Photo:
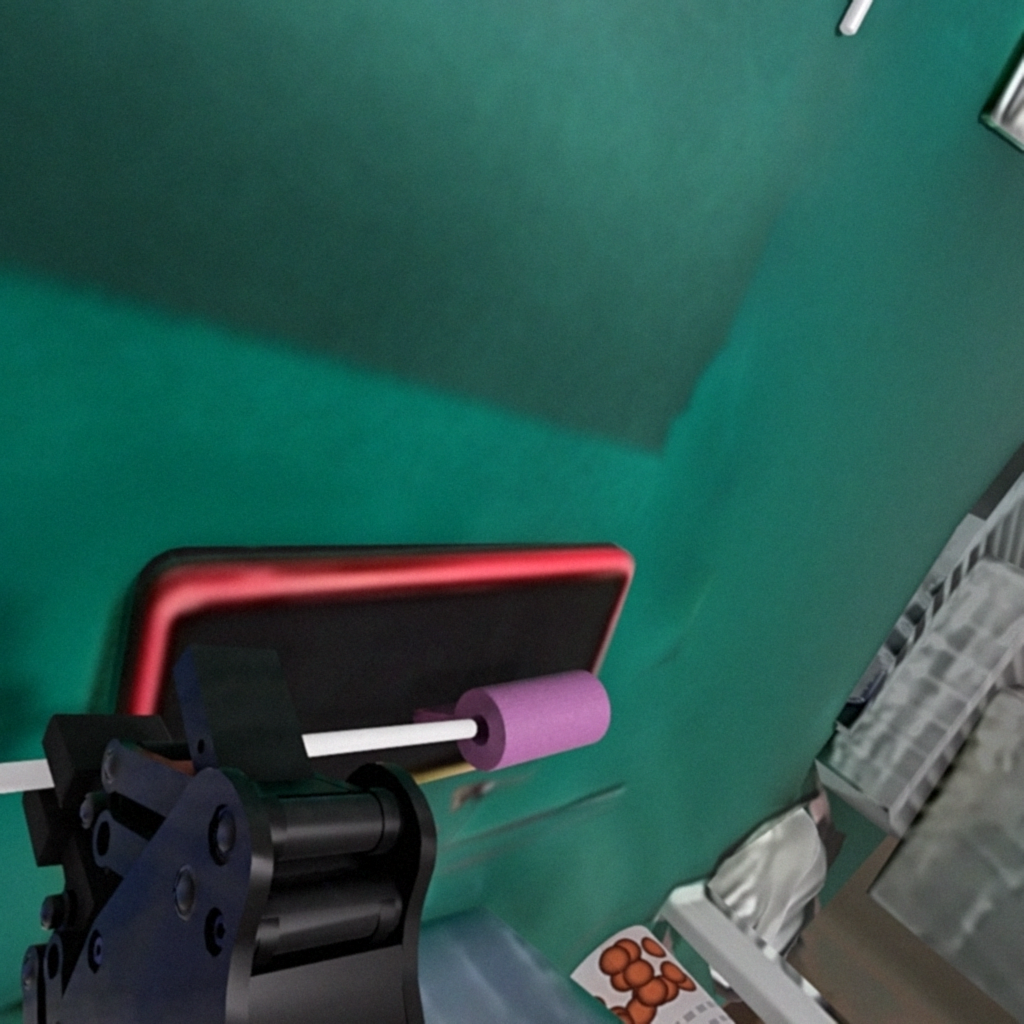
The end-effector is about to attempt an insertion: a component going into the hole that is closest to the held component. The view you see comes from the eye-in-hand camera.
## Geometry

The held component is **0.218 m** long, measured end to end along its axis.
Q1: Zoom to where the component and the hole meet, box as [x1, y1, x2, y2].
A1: [380, 640, 520, 780]
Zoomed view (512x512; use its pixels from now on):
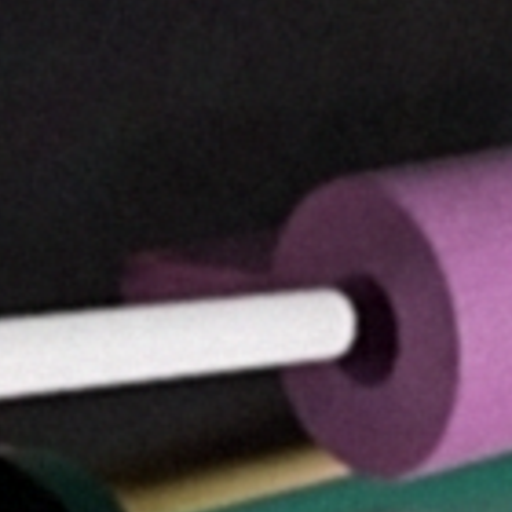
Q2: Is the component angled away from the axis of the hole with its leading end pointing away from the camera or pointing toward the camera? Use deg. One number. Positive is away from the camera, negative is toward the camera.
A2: 9.9
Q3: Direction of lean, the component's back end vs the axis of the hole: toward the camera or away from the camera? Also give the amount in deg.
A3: 9.9° toward
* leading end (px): (335, 322)
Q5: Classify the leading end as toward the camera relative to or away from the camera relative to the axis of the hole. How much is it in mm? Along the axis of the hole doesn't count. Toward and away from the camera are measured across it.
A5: 0.3 mm away
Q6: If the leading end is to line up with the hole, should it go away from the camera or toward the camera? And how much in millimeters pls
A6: 0.3 mm toward
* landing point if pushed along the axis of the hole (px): (357, 317)
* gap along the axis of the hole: 2.2 mm
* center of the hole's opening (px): (362, 329)
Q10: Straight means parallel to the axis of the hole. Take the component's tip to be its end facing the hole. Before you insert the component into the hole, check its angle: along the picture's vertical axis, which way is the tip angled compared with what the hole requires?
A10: Down
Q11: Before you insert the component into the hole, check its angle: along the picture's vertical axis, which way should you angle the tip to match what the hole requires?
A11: Up
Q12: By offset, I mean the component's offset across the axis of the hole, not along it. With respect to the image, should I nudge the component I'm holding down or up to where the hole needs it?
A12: down
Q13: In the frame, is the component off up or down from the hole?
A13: up
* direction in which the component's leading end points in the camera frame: [0.63, 0.12, 0.77]
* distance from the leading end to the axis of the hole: 1.0 mm
